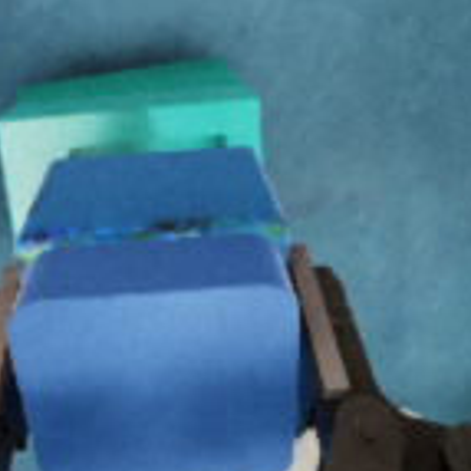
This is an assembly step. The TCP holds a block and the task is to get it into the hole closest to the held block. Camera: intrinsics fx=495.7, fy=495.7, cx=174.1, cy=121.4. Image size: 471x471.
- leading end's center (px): (159, 239)
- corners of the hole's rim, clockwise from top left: (66, 148), (228, 133), (237, 278), (86, 293)
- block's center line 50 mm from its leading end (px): (160, 362)
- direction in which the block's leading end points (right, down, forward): [-0.04, -0.37, 0.93]
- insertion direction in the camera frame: [-0.05, -0.23, 0.97]
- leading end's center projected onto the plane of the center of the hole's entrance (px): (157, 194)
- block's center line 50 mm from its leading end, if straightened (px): (162, 337)
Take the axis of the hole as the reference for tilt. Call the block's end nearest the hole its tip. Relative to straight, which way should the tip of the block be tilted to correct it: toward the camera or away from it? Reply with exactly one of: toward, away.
away
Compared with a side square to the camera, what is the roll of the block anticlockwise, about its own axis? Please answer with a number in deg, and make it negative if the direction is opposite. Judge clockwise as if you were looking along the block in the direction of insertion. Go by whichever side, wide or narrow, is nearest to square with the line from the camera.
+4
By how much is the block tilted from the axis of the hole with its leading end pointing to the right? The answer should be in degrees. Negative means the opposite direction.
+1
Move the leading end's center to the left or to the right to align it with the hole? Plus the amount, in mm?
left, 1.2 mm
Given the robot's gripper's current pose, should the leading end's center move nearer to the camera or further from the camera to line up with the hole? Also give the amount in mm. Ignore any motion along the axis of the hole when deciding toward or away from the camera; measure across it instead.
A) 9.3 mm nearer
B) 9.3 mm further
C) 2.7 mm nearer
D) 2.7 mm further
B
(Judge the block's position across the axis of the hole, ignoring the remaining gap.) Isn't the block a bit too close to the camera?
Yes
